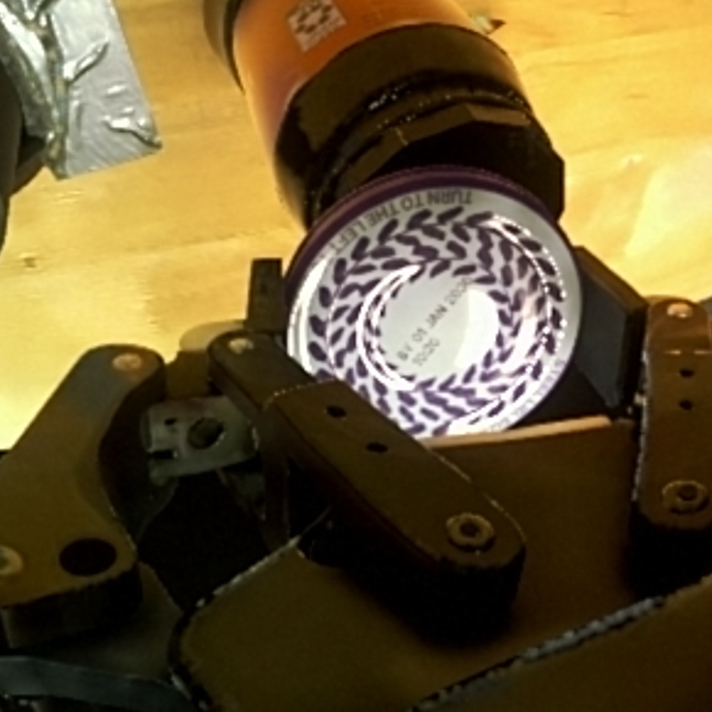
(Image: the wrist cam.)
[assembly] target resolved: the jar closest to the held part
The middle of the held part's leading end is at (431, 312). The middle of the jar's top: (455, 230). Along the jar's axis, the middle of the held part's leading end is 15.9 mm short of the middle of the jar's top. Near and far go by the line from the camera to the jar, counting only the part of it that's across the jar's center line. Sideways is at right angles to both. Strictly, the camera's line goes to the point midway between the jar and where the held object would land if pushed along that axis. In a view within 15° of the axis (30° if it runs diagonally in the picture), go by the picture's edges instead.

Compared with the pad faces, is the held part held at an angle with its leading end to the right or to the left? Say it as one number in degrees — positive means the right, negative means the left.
0

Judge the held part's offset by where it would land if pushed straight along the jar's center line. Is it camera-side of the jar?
No.

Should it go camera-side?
Yes.

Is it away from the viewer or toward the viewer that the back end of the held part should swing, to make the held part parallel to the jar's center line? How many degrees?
Away, 25 degrees
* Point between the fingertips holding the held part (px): (419, 282)
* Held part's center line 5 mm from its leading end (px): (436, 322)
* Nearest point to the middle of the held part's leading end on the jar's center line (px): (482, 276)
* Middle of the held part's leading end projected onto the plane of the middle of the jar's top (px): (407, 264)
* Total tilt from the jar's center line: 25 degrees
